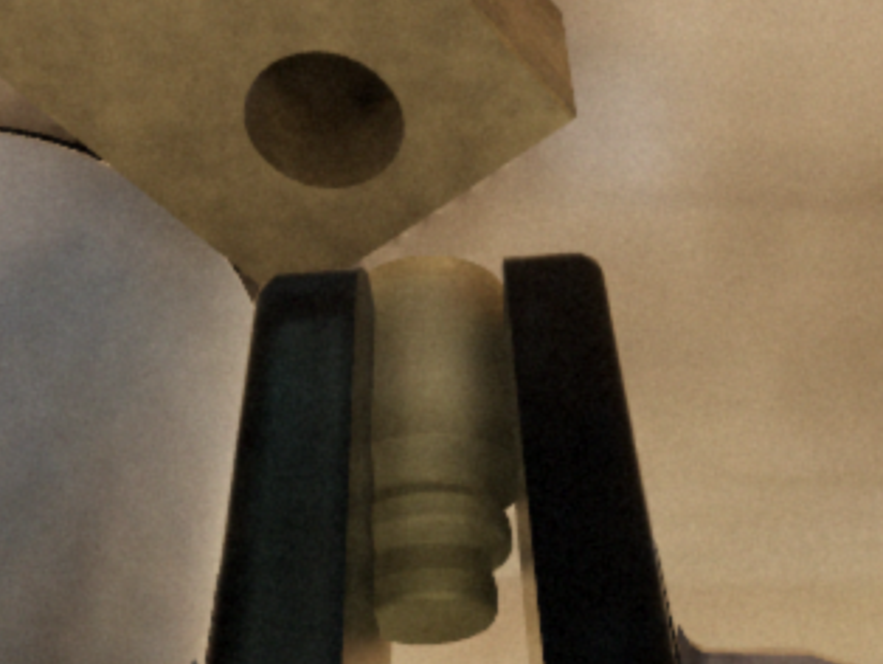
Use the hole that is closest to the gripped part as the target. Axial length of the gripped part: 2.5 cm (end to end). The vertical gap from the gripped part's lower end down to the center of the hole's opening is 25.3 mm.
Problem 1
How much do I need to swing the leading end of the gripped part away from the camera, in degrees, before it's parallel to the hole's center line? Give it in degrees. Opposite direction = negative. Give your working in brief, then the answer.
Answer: Leading end at (427, 304)
20 mm back along its center line: (434, 550)
If it were straight, that would be at (416, 518)
The difference has a component of 35.6 px farther from the camera
At about 9.64 px/mm, that's 35.6 / 9.64 = 3.7 mm
Its back end leans asin(3.7 / 20) = 11° that way, so its leading end points closer to the camera
Answer: 11
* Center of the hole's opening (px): (324, 123)
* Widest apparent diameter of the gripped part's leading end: 172 px
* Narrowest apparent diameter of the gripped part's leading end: 103 px
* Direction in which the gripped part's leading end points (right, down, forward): [-0.06, -0.75, 0.66]
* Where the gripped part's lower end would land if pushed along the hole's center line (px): (436, 127)
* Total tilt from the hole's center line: 12 degrees
